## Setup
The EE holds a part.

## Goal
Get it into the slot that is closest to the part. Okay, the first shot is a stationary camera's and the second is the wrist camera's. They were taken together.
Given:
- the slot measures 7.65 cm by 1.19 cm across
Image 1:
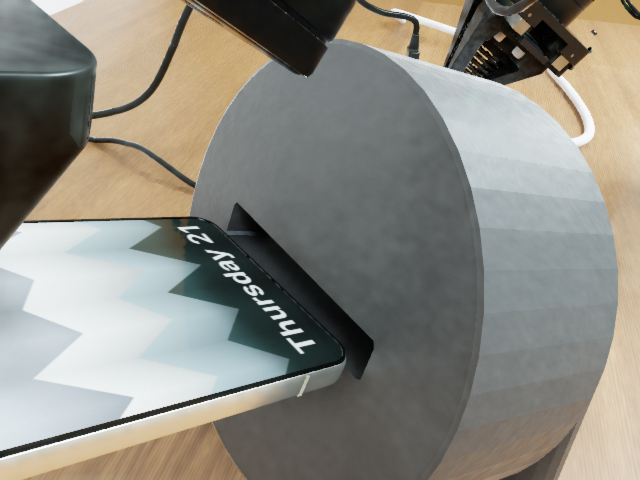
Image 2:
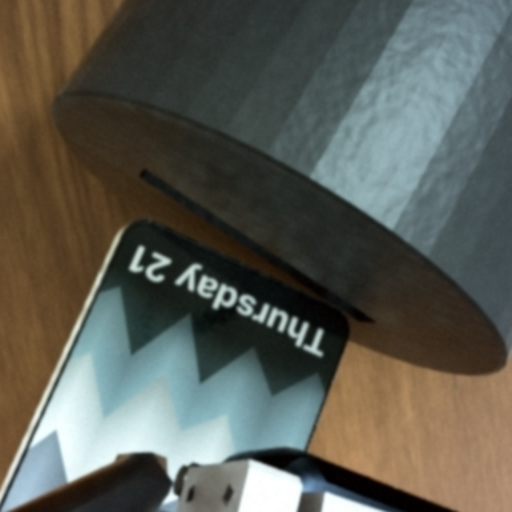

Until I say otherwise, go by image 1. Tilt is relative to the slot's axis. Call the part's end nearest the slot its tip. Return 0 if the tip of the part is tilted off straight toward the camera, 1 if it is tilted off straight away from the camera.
1
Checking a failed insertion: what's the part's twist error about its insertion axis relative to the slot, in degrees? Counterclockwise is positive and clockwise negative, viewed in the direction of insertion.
-2°
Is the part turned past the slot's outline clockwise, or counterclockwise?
clockwise
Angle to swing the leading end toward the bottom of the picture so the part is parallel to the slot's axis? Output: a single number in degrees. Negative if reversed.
4
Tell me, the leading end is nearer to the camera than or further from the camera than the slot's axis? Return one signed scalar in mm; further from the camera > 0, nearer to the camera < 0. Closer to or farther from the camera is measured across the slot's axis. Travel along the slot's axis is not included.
1.7
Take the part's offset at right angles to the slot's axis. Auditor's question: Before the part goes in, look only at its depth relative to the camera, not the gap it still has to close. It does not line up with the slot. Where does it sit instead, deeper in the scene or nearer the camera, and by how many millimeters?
Deeper in the scene, 1.7 mm
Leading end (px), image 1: [272, 289]
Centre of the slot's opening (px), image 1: [289, 279]
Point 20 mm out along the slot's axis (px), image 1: [227, 280]
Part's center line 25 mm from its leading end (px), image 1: [198, 299]
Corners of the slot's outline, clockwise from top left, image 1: [235, 200], [376, 343], [359, 382], [225, 232]
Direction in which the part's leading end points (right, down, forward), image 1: [0.70, -0.05, 0.71]
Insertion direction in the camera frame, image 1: [0.78, 0.02, 0.62]
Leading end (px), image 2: [246, 264]
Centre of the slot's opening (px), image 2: [257, 249]
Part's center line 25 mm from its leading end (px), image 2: [211, 348]
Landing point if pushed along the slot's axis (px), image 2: [254, 250]
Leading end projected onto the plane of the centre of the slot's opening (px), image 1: [285, 288]
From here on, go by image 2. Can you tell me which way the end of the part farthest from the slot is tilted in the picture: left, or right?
Right
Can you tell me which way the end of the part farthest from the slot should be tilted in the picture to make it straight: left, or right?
Left
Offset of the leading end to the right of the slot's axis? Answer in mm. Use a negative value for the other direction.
-0.6
